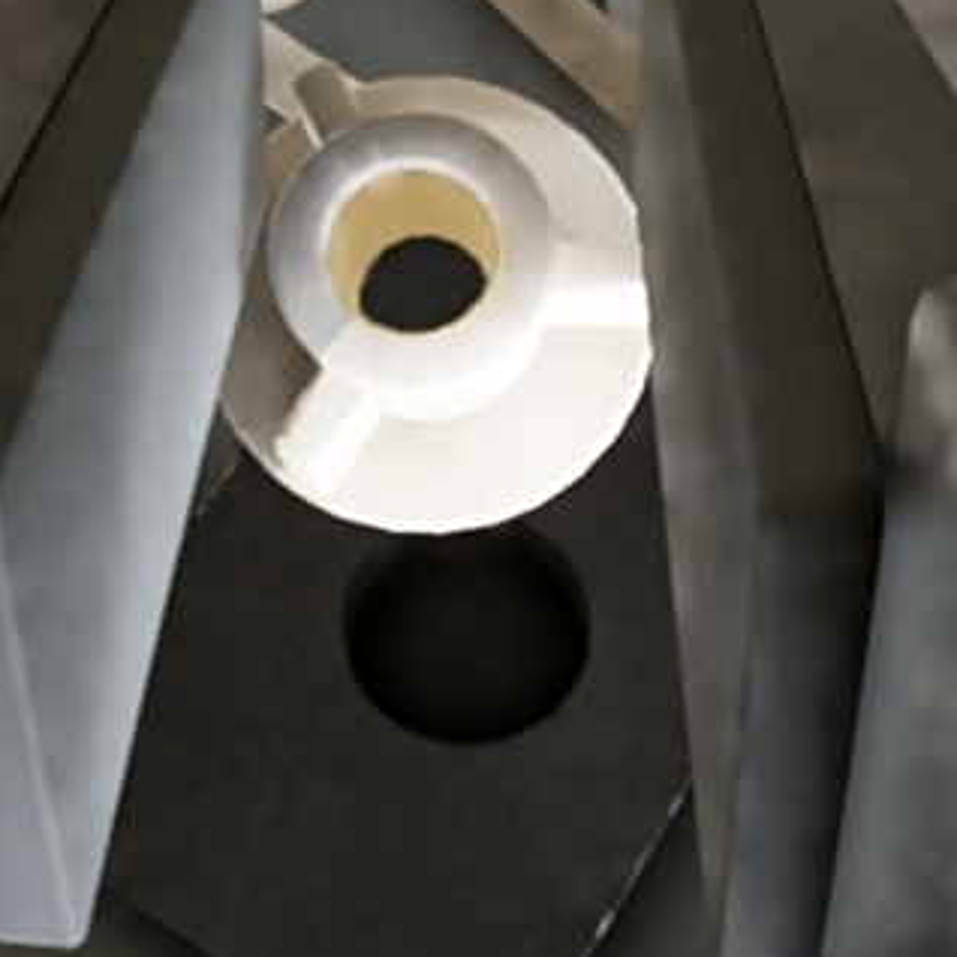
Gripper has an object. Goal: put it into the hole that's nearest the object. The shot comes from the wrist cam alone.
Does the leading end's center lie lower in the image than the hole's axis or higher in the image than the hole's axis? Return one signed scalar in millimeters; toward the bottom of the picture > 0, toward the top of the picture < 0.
+8
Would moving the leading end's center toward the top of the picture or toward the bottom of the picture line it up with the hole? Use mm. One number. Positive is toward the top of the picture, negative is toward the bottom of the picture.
+8
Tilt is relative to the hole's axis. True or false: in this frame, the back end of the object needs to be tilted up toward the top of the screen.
True
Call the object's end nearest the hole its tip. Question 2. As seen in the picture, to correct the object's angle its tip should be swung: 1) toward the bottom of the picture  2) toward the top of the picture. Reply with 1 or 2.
1
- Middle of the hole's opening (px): (465, 624)
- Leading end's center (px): (426, 305)
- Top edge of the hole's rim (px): (469, 507)
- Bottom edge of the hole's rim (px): (462, 744)
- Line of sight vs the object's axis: 7.7 degrees
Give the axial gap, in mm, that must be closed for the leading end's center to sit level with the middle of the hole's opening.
Can't tell exactly from nearly end-on: probably 89 to 110 mm. A look from the side would settle it.
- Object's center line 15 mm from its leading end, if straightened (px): (413, 170)
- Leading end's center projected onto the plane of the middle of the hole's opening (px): (466, 697)
